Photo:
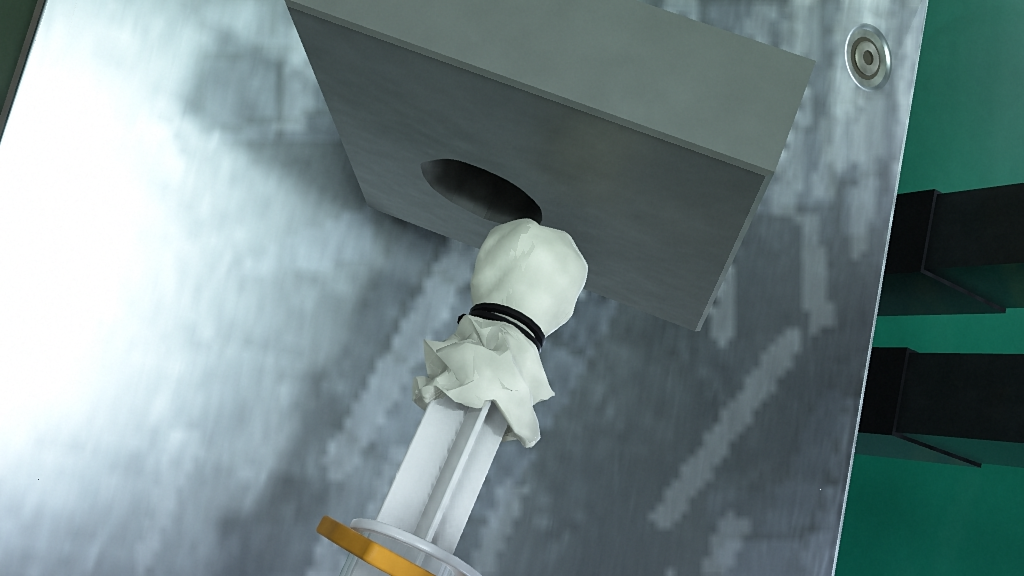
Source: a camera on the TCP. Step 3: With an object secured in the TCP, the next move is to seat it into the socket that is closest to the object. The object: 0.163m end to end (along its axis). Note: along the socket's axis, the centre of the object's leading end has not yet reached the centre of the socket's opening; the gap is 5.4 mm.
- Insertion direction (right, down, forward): [0.38, -0.88, 0.28]
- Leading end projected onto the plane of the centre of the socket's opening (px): (560, 210)
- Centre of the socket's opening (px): (482, 195)
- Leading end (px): (549, 236)
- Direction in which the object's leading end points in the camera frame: [0.37, -0.84, 0.40]

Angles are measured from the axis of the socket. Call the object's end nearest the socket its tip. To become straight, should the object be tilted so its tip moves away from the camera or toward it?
It should be tilted so its tip moves toward the camera.

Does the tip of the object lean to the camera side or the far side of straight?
It leans to the far side, by 7°.

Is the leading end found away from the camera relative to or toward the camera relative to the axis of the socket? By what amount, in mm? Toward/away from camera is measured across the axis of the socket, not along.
Toward, 9 mm

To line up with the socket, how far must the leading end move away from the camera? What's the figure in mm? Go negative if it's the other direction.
+9
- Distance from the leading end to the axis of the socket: 17 mm
